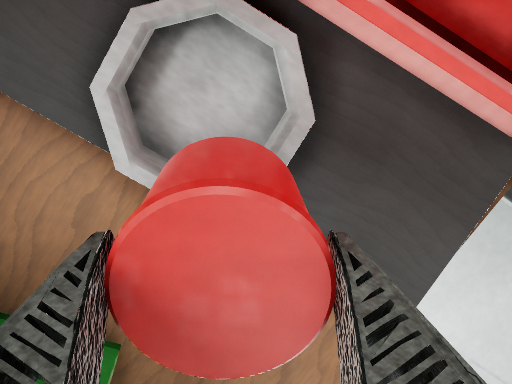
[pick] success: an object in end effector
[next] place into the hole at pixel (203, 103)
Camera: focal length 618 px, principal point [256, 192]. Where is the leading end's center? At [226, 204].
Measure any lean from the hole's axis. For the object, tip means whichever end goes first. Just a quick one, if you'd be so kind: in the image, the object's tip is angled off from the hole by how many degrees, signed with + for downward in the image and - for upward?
-10°

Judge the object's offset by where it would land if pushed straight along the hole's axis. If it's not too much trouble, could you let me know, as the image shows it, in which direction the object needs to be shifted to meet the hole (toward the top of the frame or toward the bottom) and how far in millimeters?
Toward the top of the frame, 18.5 mm

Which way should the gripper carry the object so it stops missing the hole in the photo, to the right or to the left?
It should carry it to the left.

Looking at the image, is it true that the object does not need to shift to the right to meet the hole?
Yes

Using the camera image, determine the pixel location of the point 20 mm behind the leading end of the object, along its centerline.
[223, 251]

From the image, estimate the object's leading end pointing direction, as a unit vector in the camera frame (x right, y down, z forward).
[-0.02, -0.44, 0.90]

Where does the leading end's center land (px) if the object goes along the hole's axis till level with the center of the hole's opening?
[228, 173]
